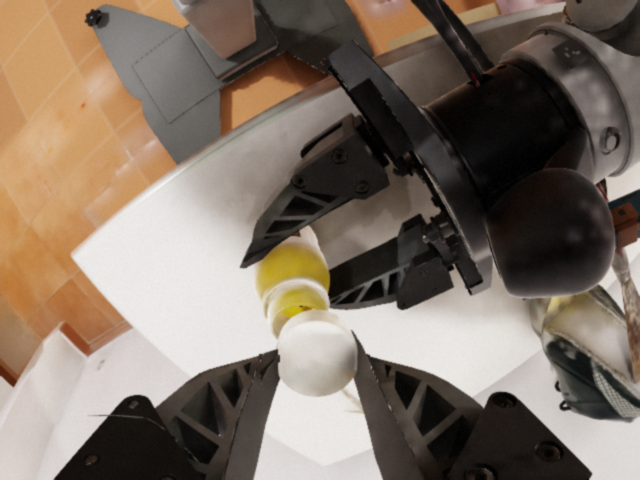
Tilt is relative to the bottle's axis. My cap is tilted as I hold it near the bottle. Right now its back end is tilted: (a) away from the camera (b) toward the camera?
b
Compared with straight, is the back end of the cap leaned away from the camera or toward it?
Toward the camera
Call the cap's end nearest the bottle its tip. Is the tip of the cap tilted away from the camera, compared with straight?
Yes
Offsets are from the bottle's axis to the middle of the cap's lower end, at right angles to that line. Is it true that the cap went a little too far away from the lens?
Yes
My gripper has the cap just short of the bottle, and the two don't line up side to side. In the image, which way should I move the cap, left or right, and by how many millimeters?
Left, 4.7 mm
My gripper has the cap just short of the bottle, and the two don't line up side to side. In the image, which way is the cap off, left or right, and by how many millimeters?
Right, 4.7 mm
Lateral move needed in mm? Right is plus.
-4.7 mm
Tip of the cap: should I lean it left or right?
Left.
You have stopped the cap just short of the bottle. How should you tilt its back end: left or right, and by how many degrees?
Right, 4°
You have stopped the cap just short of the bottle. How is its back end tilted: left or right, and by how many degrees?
Left, 4°
